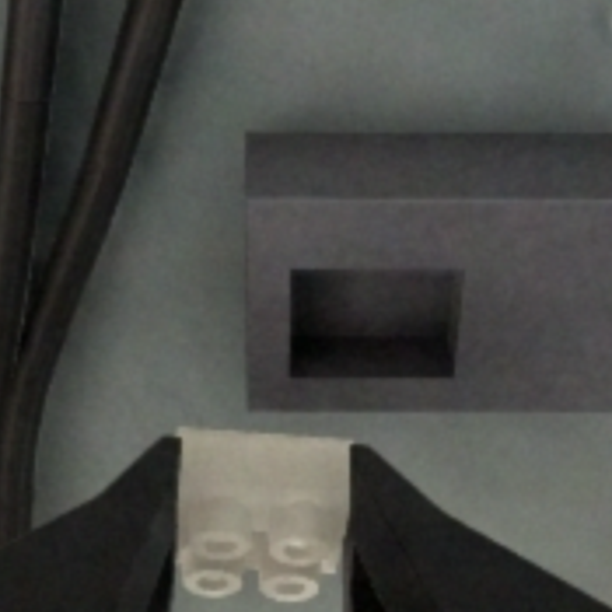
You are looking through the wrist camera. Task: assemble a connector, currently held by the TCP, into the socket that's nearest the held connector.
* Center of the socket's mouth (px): x=374, y=325
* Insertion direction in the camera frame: [0.00, -0.55, 0.84]
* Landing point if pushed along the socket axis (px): x=259, y=365

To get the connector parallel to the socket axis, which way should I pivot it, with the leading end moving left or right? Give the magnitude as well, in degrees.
1° left
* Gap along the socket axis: 19 mm
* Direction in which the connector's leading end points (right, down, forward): [0.01, -0.69, 0.73]

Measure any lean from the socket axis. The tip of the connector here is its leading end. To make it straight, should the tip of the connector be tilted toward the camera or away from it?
The tip should be tilted 10° away from the camera.

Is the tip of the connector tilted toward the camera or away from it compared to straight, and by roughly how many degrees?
Toward the camera, 10°

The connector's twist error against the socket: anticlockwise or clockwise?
The twist error is clockwise.

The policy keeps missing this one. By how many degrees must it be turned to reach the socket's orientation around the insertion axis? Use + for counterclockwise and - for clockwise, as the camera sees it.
7°
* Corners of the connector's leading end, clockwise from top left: x=178, y=421, x=353, y=434, x=330, y=507, x=168, y=496

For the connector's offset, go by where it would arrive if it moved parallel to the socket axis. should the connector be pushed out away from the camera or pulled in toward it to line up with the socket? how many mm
pulled in toward the camera, 8 mm

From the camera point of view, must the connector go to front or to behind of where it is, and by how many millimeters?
To front, 8 mm
